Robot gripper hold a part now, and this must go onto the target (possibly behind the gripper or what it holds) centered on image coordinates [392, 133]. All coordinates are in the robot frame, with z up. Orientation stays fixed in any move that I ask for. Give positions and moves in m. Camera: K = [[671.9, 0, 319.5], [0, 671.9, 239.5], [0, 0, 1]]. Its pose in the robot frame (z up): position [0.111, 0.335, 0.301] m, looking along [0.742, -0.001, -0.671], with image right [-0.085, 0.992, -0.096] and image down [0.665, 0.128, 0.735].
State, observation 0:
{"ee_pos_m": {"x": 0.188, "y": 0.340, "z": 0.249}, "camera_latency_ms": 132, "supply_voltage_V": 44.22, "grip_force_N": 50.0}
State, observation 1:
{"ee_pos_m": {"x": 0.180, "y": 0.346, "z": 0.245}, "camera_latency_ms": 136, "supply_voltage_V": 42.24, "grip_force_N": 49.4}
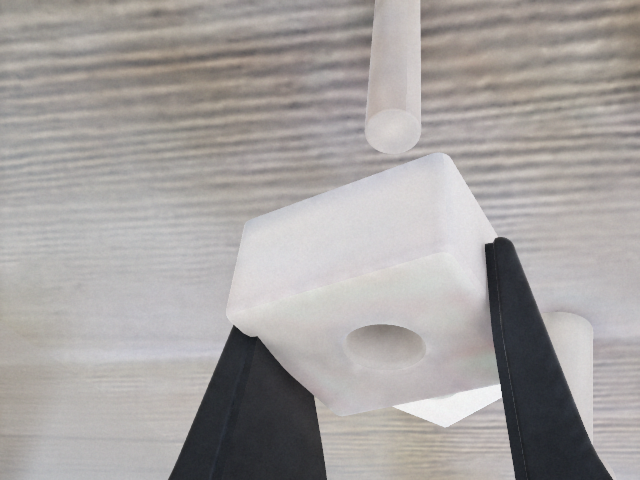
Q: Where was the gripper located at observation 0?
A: {"x": 0.188, "y": 0.340, "z": 0.249}
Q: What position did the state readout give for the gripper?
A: {"x": 0.180, "y": 0.346, "z": 0.245}
